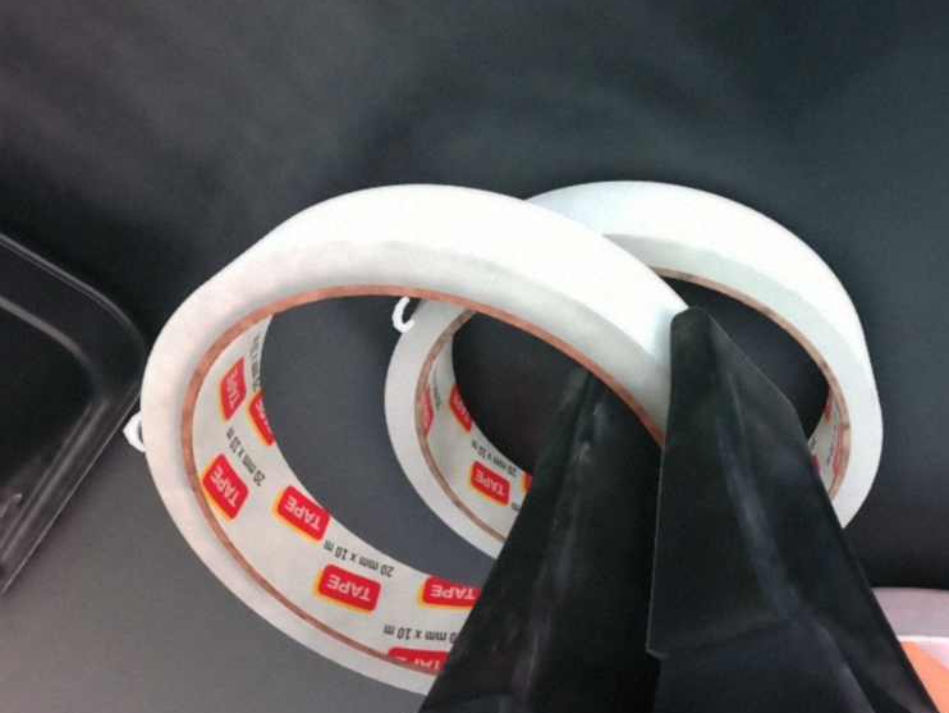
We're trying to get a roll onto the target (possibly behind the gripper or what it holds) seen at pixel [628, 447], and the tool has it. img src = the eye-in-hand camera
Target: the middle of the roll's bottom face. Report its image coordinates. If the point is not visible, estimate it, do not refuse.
(475, 437)

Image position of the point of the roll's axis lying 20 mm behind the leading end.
(429, 525)

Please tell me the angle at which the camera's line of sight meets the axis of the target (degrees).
45.6°

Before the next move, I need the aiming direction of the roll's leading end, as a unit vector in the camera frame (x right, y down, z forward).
[0.15, -0.48, 0.86]

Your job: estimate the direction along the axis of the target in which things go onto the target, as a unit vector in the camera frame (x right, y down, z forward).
[0.08, -0.55, 0.83]

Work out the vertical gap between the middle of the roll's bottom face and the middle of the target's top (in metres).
0.009 m

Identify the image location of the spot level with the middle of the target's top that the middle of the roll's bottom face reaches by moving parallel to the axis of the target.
(489, 400)

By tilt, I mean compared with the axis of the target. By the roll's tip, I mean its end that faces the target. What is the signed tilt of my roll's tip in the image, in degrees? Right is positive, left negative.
4.8°

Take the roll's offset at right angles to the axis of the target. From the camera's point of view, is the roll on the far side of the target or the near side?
The near side

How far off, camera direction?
4 mm too close to the camera.

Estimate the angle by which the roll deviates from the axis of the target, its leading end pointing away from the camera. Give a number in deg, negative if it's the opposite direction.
3.2
